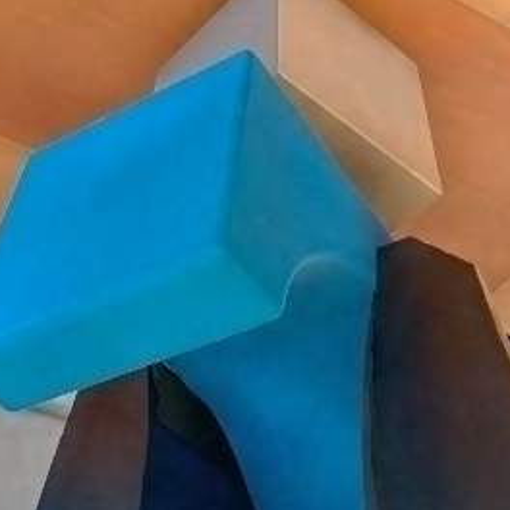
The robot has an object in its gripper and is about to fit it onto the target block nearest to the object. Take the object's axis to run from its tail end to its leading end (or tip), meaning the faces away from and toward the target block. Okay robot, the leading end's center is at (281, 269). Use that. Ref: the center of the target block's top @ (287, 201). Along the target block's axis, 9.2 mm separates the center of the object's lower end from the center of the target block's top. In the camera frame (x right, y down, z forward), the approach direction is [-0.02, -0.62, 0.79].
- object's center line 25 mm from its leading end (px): (265, 456)
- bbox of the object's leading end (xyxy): [26, 41, 492, 425]
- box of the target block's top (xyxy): [125, 68, 448, 307]
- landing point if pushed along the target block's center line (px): (282, 217)
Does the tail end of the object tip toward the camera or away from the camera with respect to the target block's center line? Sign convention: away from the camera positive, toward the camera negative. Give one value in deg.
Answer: 0
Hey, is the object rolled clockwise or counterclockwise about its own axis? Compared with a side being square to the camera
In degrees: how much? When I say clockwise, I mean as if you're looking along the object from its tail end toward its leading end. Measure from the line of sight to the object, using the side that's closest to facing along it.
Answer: counterclockwise, 35°
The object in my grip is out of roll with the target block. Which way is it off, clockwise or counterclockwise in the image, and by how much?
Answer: Clockwise, by 16°.
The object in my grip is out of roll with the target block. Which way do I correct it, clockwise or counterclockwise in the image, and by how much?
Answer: Counterclockwise, by 16°.
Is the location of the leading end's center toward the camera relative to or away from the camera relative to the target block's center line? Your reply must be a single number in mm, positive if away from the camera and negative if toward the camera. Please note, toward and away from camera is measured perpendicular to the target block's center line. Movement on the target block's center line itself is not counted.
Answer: 2.8
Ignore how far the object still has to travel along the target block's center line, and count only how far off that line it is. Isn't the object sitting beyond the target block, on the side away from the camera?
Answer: Yes
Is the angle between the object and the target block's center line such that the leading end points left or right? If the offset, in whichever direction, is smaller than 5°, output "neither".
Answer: neither
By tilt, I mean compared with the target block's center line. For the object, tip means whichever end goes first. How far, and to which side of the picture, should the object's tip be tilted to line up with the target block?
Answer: 3° to the left
